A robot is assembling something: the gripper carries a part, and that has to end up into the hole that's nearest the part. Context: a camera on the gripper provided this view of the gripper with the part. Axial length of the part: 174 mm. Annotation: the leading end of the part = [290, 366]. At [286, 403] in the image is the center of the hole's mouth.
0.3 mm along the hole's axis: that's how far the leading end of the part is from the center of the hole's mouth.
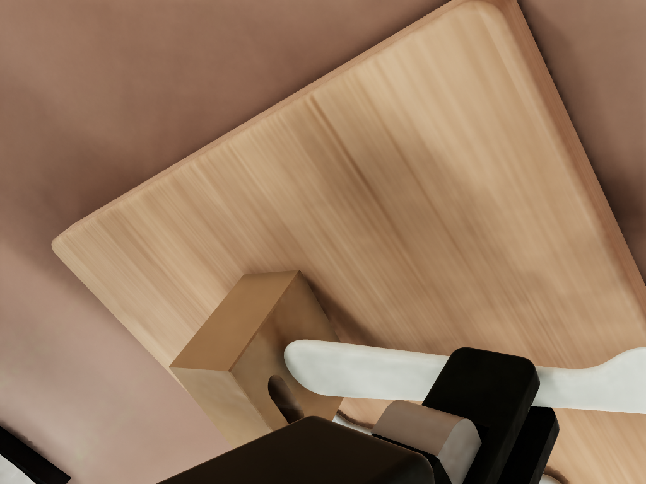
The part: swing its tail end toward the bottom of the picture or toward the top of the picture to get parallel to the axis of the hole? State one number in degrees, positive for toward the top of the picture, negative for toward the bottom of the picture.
1.4

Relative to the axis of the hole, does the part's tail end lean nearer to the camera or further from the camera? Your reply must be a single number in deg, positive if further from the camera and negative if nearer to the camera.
-1.2

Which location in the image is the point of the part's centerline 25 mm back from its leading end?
[350, 371]

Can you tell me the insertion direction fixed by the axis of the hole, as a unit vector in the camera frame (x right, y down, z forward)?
[-0.81, 0.09, 0.58]

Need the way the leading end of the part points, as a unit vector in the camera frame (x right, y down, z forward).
[-0.79, 0.08, 0.60]

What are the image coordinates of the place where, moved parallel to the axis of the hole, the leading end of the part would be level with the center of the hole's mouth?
[289, 365]

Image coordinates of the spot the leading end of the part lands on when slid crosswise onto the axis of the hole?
[287, 403]
